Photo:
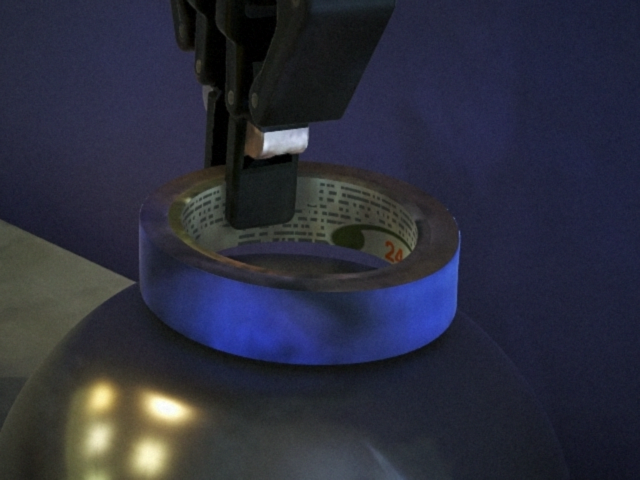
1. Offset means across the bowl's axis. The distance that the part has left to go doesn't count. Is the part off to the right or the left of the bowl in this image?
The right
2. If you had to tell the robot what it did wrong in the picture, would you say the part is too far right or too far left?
I'd say it's too far right.
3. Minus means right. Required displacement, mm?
1 mm
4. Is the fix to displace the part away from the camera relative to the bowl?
No
